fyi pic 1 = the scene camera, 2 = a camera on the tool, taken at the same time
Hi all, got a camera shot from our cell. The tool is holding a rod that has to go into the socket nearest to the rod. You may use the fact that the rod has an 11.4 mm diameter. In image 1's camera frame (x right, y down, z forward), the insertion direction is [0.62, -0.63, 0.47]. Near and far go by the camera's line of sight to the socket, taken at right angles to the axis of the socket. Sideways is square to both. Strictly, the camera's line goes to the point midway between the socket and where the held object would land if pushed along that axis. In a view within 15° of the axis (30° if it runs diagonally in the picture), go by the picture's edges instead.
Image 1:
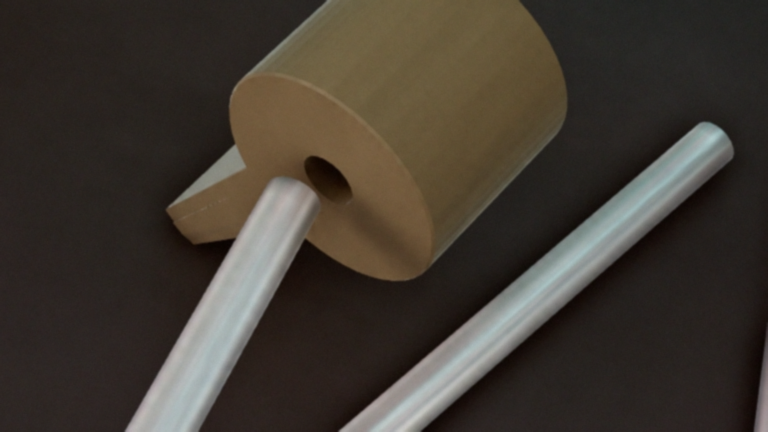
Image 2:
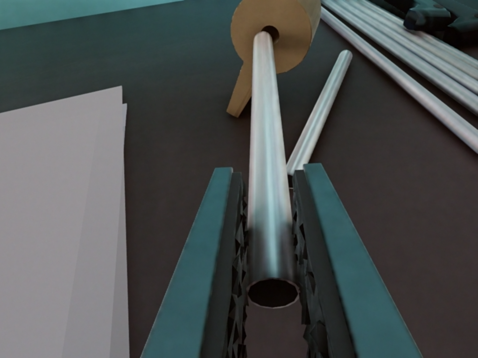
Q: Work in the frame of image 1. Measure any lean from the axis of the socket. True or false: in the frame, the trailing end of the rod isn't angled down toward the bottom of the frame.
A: False
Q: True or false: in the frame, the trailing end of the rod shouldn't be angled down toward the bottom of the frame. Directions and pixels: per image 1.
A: True
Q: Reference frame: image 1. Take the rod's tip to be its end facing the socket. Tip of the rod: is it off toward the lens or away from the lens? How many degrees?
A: Away from the lens, 9°
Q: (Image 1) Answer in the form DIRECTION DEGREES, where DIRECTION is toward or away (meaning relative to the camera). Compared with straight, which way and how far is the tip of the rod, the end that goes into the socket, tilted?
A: away 9
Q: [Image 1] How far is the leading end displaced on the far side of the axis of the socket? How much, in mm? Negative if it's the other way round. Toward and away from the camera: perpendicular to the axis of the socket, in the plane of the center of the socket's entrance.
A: +1.3
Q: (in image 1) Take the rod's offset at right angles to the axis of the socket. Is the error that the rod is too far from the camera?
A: Yes
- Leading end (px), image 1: (294, 196)
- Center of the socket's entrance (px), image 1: (328, 180)
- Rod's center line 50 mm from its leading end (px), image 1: (182, 394)
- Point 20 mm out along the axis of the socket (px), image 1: (262, 245)
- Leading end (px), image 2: (262, 41)
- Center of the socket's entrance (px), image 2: (269, 35)
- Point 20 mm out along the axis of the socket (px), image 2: (261, 48)
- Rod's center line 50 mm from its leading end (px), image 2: (264, 71)
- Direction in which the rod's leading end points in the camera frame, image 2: [0.04, -0.63, 0.78]
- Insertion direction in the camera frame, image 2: [0.30, -0.67, 0.68]
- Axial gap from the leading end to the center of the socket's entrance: 7.2 mm
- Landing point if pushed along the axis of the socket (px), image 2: (265, 36)
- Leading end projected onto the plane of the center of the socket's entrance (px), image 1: (317, 174)
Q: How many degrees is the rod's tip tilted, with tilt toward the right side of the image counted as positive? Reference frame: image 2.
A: -15°
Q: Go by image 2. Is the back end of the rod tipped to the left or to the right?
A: right
